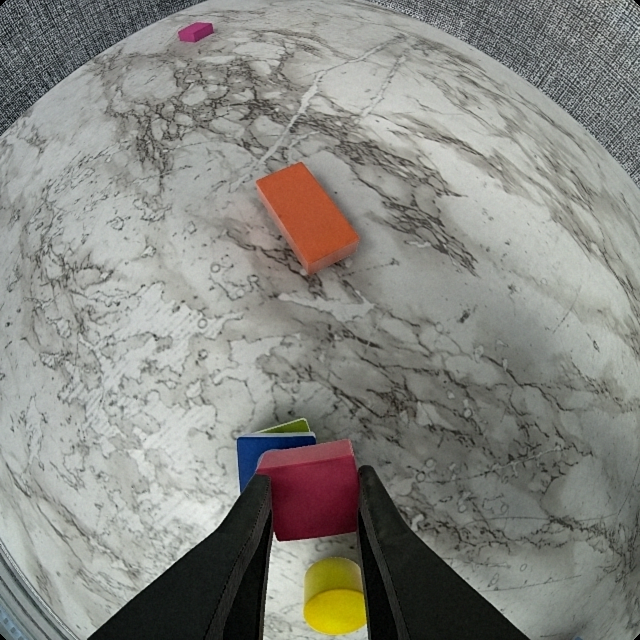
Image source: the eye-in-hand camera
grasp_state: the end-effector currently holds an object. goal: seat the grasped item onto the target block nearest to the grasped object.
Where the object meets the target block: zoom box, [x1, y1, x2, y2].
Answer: [190, 390, 430, 630]
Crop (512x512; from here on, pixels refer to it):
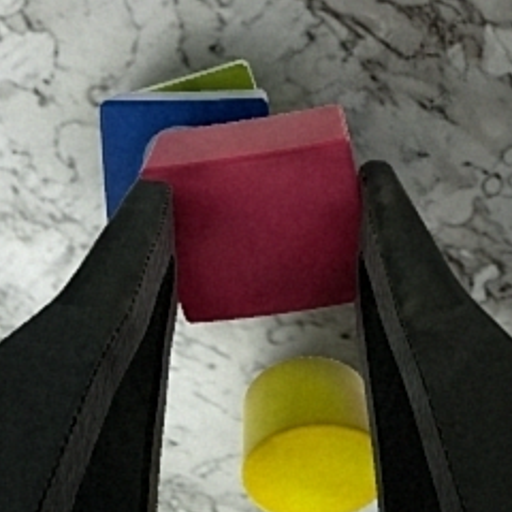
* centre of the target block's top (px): (186, 181)
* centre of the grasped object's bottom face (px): (265, 195)
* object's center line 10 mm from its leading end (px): (263, 225)
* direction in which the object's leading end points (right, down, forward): [0.01, 0.02, 1.00]
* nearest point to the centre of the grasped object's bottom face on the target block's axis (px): (183, 188)
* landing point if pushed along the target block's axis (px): (264, 188)
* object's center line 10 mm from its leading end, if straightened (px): (266, 212)
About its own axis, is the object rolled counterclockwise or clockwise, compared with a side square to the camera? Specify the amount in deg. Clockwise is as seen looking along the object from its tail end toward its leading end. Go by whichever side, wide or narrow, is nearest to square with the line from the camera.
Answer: counterclockwise, 14°
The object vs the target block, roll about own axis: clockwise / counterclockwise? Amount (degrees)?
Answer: counterclockwise, 8°
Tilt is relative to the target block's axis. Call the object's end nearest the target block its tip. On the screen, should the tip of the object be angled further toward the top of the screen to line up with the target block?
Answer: No
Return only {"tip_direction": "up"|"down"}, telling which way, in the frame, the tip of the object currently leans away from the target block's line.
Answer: {"tip_direction": "up"}
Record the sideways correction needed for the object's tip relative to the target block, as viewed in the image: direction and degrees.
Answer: Left, 2°
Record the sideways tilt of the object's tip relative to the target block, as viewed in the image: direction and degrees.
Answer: Right, 2°
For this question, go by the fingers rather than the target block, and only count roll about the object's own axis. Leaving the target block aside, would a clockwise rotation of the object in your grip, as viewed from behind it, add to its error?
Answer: No
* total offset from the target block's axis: 13.6 mm
